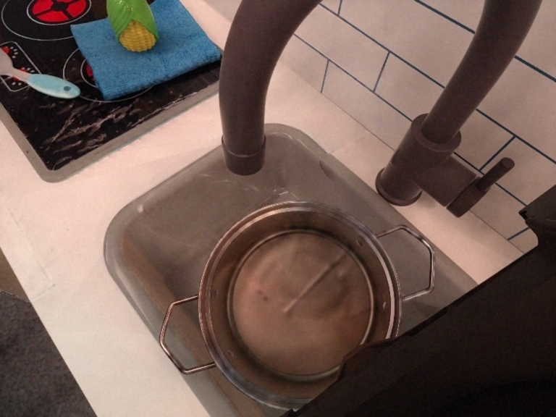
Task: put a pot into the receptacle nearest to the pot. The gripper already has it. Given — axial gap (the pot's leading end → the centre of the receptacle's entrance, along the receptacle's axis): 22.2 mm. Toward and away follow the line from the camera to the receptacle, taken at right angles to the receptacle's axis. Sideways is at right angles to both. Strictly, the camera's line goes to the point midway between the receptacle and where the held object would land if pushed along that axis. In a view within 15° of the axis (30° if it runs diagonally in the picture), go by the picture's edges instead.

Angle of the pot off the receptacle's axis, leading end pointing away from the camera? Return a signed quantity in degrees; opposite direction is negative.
12.3
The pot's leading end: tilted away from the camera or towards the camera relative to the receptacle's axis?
Away
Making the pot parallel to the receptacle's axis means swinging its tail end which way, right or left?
Right
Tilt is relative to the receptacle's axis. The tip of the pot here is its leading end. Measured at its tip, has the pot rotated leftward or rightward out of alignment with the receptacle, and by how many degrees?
Rightward, 4.7°
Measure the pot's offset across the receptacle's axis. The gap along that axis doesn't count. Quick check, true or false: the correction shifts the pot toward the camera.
False
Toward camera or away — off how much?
20.8 mm toward the camera.
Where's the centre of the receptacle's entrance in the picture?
[299, 275]
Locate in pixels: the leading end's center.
[299, 300]
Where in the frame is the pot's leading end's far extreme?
[327, 234]
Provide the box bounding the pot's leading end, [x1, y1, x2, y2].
[227, 229, 375, 382]
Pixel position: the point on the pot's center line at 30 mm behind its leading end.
[297, 296]
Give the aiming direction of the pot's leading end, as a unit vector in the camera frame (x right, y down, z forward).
[0.11, 0.32, 0.94]
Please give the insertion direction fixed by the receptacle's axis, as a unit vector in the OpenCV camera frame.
[-0.06, 0.47, 0.88]
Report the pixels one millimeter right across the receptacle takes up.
1.5
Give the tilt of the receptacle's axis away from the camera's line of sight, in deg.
18.1 degrees
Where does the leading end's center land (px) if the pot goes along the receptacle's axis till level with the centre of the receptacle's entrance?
[295, 308]
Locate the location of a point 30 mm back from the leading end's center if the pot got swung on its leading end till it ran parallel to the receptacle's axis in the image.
[306, 286]
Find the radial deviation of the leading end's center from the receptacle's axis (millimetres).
21.8 mm
